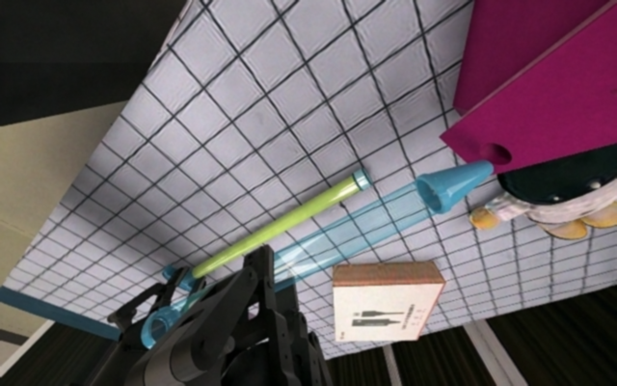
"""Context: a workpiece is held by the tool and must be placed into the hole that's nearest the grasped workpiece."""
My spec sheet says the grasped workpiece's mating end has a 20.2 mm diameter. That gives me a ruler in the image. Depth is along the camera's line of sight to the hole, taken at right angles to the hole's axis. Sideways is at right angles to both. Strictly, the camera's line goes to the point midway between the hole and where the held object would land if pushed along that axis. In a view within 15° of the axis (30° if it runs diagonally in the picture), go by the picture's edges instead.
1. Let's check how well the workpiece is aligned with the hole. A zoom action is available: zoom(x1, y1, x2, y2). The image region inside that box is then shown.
zoom(390, 110, 540, 260)
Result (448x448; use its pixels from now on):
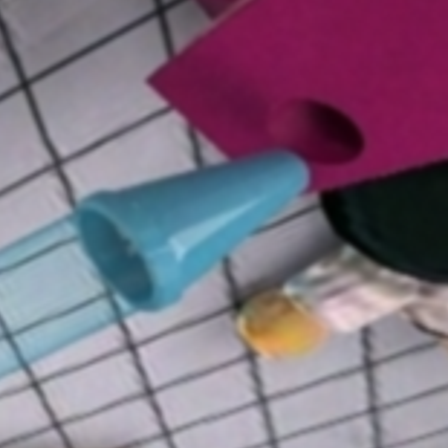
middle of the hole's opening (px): [312, 132]
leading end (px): [290, 168]
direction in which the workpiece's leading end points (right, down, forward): [0.88, -0.47, -0.11]
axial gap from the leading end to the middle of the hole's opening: 10 mm
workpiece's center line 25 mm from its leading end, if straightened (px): [212, 234]
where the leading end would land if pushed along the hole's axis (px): [323, 140]
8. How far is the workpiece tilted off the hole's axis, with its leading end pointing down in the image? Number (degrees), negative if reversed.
14
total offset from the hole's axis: 3 mm
